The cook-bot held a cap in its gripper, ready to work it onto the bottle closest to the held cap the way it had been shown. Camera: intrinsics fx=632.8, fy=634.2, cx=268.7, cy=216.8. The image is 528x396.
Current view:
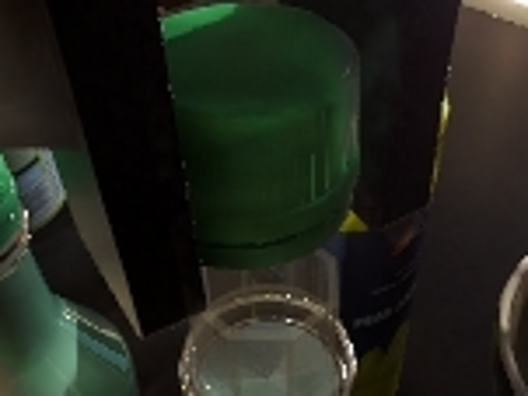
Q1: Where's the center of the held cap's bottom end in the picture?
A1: [247, 196]

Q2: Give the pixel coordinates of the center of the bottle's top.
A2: [263, 280]

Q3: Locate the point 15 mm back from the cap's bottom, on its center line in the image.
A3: [238, 85]

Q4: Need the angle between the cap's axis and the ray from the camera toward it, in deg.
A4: 50.1°

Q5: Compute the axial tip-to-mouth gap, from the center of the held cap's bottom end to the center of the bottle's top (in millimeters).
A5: 12.9 mm

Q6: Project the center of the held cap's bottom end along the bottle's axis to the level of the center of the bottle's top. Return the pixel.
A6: [252, 270]

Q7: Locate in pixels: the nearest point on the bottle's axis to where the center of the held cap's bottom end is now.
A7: [259, 205]

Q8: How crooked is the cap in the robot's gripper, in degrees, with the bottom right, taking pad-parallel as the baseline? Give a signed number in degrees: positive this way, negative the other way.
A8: -0.2

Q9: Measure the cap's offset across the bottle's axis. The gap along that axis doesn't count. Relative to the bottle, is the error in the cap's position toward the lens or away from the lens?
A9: Away from the lens

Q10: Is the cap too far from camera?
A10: Yes
